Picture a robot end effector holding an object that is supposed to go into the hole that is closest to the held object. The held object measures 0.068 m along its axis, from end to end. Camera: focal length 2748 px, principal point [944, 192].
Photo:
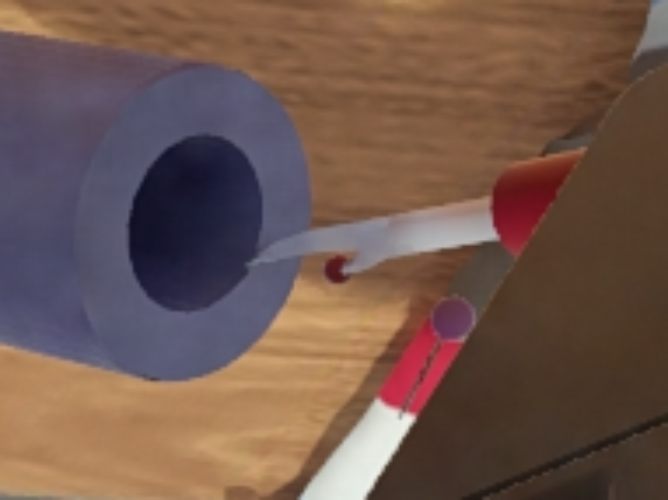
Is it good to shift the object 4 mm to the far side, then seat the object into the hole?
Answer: Not yet. That move goes the wrong way. Tilt the object's back end 13 deg toward the bottom of the picture and 13 deg to the far side, pivoting on its leading end. Move the object 4 mm to the near side. Then guide it straight in.
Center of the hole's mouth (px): [198, 224]
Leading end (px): [243, 261]
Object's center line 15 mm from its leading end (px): [384, 235]
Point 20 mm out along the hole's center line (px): [432, 271]
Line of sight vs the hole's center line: 45 deg
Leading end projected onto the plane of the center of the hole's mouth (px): [235, 259]
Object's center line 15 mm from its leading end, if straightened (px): [415, 296]
